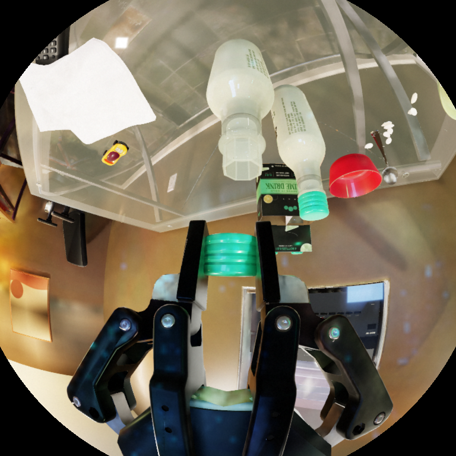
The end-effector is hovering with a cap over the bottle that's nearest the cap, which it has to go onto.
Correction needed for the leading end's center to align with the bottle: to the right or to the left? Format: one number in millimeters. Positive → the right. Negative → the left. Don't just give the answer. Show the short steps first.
Leading end at (231, 238), bottle at (242, 170)
Gap along the axis ≈ 31.7 mm
Pushed straight on, it lands at (232, 180)
Its miss has a component of 10.3 px to the left
Scale that way ≈ 1.96 px/mm
Offset = 10.3 / 1.96 = 5.3 mm
So: 5.3
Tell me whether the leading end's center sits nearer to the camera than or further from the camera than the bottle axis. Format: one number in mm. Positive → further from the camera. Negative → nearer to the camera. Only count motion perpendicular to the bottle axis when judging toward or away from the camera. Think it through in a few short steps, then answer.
Leading end at (231, 238), bottle at (242, 170)
Gap along the axis ≈ 31.7 mm
Pushed straight on, it lands at (232, 180)
Its miss has a component of 9.6 px further from the camera
Scale that way ≈ 1.03 px/mm
Offset = 9.6 / 1.03 = 9.3 mm
So: 9.3
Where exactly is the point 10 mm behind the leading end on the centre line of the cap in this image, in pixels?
(230, 259)
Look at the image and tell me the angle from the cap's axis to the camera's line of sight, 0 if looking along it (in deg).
78 degrees
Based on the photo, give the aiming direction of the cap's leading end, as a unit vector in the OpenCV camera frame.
[0.02, -0.96, 0.26]
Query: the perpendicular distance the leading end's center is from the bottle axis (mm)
10.7 mm
